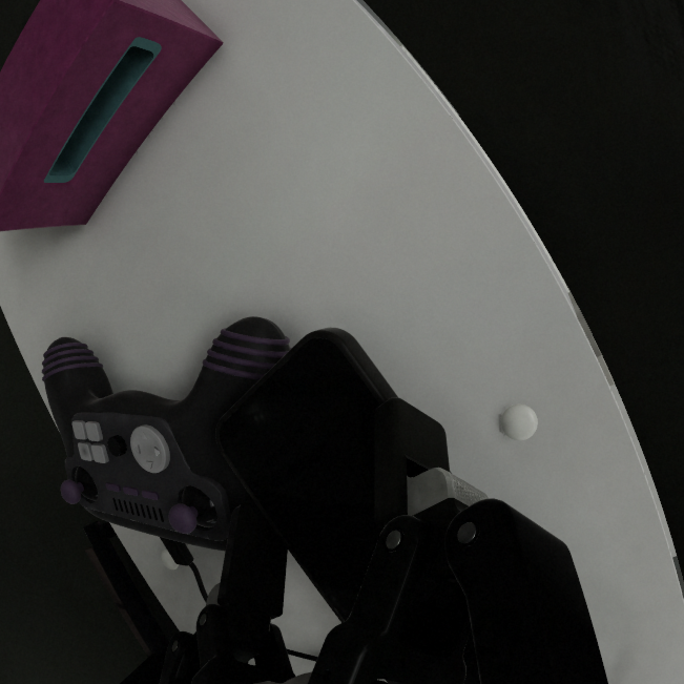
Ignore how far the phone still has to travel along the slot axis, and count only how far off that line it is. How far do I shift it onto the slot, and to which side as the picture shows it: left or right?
2.7 mm to the right
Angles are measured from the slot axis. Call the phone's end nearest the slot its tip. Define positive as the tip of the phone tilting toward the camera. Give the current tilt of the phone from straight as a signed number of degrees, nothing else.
-5
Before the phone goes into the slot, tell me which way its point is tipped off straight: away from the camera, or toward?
Away
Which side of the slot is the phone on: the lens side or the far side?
the lens side
